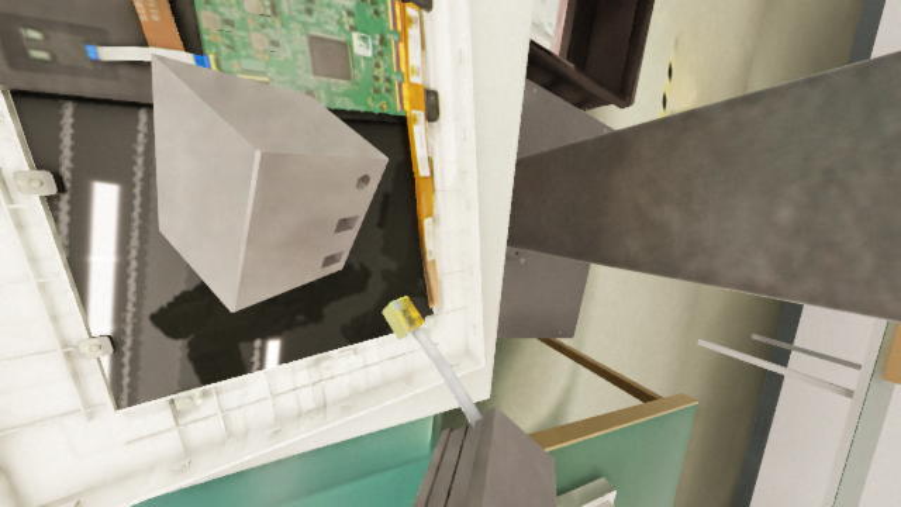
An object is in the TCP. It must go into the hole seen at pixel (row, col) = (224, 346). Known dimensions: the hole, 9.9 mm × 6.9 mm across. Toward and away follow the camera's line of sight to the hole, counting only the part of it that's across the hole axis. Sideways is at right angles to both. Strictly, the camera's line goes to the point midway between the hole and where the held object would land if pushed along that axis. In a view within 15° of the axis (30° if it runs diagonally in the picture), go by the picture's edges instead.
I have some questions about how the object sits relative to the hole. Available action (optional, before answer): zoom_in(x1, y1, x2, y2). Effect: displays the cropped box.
zoom_in(230, 190, 490, 450)
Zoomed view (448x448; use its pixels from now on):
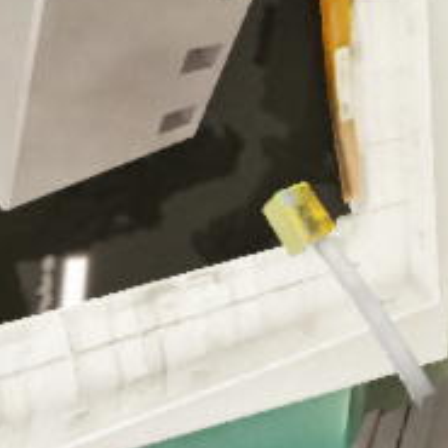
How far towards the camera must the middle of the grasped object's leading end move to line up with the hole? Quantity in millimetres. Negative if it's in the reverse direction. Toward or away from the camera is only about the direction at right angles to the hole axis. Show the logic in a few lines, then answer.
Leading end at (284, 193), hole at (201, 58)
Gap along the axis ≈ 35.5 mm
Pushed straight in, it lands at (164, 80)
Its miss has a component of 8.9 px nearer to the camera
Scale that way ≈ 2.55 px/mm
Offset = 8.9 / 2.55 = 3.5 mm
=> -3.5
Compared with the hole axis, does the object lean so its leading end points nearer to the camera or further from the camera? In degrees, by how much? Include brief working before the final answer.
If it were straight, the object would be seen about 77° from end-on
It's seen about 77° from end-on
Its back end leans 77 - 77 = 0°
=> 0°
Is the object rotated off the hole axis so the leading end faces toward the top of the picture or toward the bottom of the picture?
Up
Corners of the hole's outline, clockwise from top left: (188, 50), (223, 43), (213, 66), (179, 75)
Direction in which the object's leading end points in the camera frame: [-0.57, -0.78, 0.25]
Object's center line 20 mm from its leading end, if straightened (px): (359, 265)
